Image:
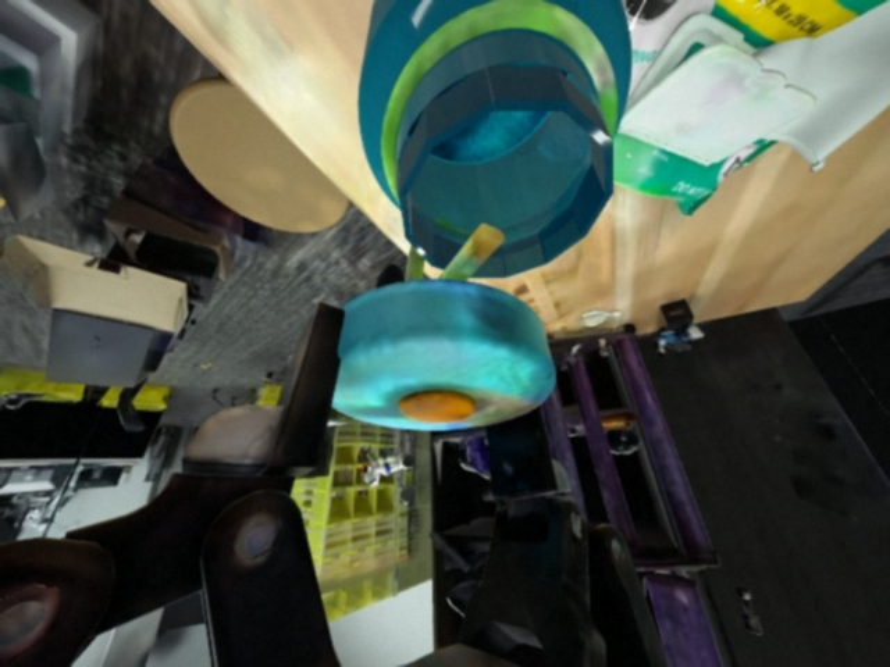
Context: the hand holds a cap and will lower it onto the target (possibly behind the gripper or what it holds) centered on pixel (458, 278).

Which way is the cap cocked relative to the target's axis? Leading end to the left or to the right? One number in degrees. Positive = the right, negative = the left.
0
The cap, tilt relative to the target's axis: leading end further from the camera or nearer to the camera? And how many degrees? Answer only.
Further, 8°
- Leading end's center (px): [436, 351]
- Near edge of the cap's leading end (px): [427, 275]
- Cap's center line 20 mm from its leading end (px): [438, 410]
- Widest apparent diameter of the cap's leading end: 218 px
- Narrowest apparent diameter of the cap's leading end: 116 px
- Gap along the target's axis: 28.6 mm
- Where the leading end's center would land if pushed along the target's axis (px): [434, 281]
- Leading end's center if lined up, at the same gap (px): [463, 349]
